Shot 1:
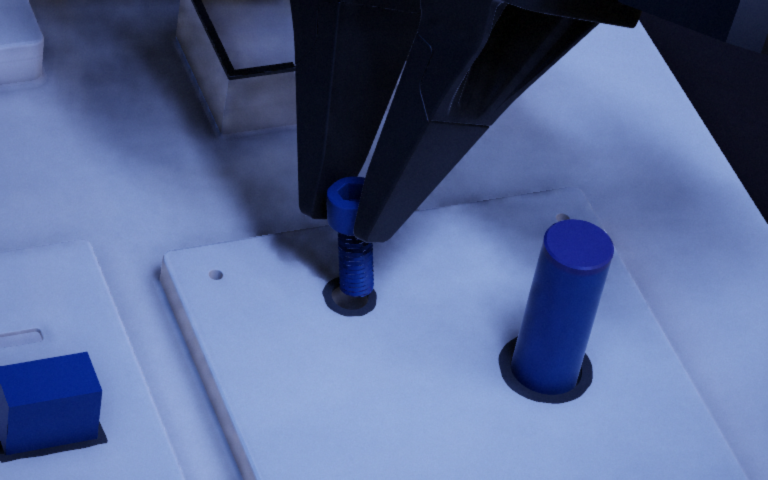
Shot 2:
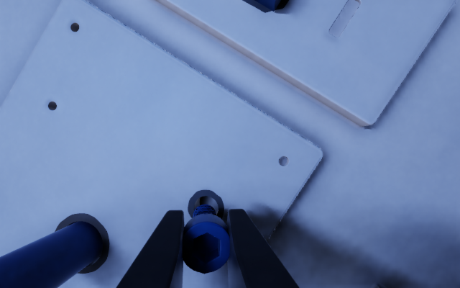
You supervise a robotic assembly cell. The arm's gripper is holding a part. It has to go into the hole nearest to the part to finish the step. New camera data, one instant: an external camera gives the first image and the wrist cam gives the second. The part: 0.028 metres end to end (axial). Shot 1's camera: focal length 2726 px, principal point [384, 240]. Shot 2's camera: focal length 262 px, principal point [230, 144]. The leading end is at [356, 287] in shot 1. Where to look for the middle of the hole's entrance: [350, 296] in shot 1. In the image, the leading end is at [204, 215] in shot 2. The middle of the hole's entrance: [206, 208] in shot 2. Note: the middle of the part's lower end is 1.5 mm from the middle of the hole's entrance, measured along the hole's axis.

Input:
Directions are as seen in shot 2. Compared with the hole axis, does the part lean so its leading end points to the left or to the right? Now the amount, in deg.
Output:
left, 11 degrees

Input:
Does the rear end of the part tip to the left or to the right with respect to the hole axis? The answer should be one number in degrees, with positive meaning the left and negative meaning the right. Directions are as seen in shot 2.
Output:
-11

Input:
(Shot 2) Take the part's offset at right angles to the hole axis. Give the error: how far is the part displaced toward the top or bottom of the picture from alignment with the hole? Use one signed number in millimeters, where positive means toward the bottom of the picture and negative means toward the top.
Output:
+2 mm

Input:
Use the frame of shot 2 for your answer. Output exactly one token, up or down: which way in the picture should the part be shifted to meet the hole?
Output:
up

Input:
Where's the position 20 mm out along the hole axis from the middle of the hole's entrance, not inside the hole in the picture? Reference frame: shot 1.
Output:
[361, 236]

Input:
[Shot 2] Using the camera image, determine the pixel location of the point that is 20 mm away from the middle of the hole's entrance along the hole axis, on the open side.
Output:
[192, 226]

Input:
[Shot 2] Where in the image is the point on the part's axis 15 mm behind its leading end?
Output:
[205, 229]

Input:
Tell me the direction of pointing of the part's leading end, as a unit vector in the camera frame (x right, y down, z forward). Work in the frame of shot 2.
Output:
[-0.11, -0.01, 0.99]

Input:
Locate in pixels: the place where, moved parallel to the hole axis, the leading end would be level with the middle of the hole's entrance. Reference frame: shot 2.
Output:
[205, 214]

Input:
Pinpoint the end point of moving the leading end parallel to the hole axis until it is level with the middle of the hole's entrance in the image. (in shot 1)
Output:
[356, 292]

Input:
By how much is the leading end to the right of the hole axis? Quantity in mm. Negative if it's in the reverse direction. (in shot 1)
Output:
1

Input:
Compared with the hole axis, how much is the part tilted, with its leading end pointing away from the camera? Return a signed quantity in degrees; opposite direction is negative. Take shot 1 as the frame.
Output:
-5

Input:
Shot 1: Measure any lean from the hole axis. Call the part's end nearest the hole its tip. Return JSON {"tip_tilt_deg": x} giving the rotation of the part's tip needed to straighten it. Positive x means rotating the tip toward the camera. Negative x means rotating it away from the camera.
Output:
{"tip_tilt_deg": -5}
